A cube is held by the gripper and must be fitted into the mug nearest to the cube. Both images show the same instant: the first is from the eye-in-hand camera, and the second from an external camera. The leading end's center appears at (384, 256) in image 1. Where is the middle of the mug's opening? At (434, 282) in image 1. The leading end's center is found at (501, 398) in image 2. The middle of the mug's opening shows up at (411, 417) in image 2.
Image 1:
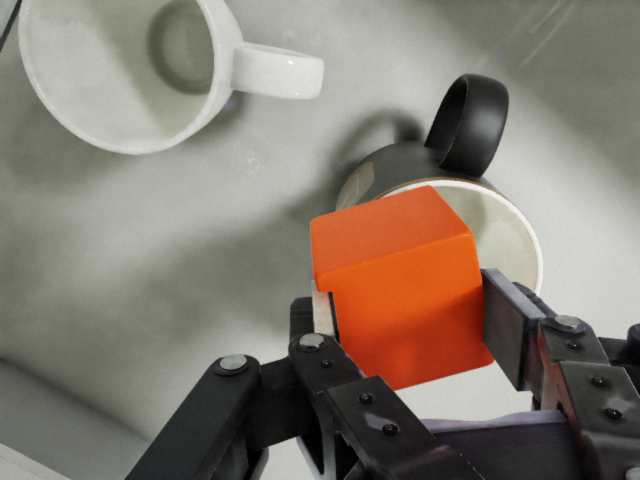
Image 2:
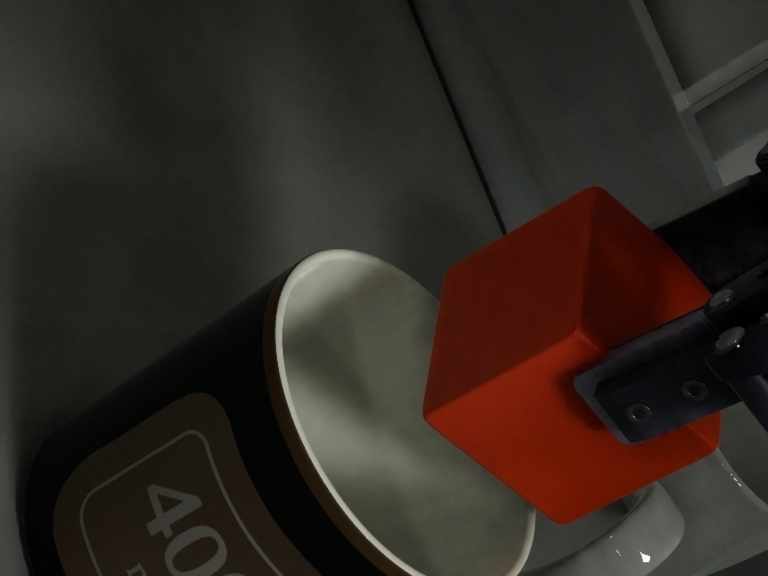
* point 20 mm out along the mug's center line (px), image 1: (443, 305)
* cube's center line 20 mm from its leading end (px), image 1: (393, 279)
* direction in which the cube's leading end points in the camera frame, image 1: [-0.05, -0.38, 0.92]
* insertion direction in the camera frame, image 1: [0.04, -0.37, 0.93]
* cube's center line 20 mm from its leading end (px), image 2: (562, 365)
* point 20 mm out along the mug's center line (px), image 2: (474, 381)
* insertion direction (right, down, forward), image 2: [-0.73, 0.45, 0.51]
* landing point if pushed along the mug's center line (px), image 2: (474, 413)
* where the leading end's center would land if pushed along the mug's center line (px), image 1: (382, 248)

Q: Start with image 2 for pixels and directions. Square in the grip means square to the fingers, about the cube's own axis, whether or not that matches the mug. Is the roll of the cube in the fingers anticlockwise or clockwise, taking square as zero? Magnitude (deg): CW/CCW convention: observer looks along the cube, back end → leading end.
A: 13 deg anticlockwise

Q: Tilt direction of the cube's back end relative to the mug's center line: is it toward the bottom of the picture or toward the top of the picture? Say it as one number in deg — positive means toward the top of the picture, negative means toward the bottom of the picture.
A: -1

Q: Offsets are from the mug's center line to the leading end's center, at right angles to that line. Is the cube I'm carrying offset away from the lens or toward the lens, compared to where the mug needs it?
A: It's offset away from the lens.

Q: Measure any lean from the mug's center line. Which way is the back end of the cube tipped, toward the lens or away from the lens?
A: Toward the lens

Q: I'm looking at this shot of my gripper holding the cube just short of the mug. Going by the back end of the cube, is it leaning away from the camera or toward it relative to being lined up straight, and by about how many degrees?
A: Toward the camera, 5°
